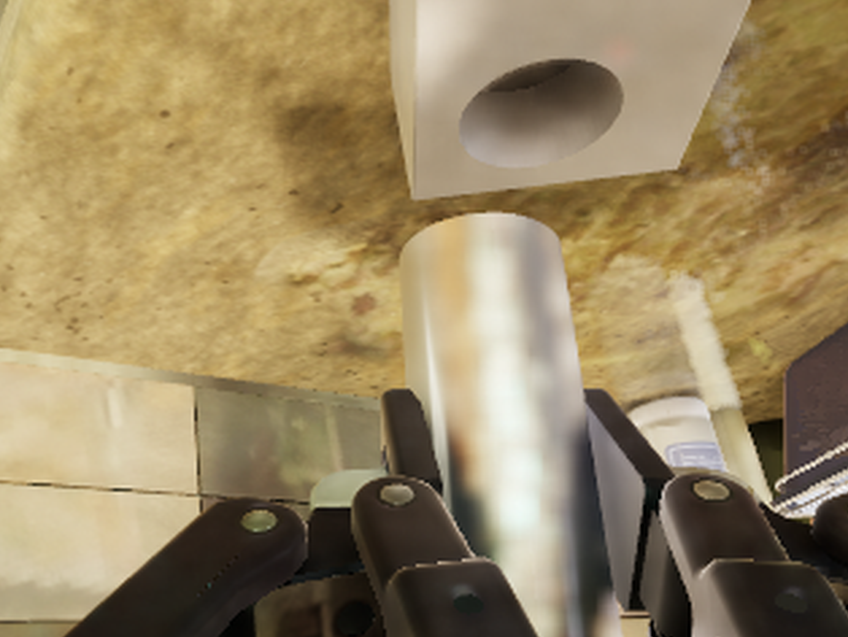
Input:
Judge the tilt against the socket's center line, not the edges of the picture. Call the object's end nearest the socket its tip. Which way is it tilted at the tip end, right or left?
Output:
right
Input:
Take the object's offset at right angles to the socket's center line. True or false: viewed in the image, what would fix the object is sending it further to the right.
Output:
True
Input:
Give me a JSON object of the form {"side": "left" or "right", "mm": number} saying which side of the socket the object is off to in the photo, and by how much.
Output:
{"side": "left", "mm": 18.4}
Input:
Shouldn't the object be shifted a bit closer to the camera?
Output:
No
